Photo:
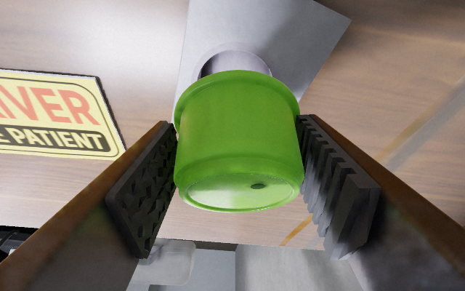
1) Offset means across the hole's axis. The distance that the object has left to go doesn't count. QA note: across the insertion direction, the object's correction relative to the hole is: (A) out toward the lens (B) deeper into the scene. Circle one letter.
B
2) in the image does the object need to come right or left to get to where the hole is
left
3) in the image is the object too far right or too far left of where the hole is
too far right
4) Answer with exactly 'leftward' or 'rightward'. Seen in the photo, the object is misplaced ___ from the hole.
rightward
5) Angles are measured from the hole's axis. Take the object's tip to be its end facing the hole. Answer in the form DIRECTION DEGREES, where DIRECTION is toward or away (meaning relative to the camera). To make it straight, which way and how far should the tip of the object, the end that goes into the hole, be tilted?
away 14.6
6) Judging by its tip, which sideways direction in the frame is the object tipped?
Left
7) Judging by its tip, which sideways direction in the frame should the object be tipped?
Right
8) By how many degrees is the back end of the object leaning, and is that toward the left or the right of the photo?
1.9°, toward the right.
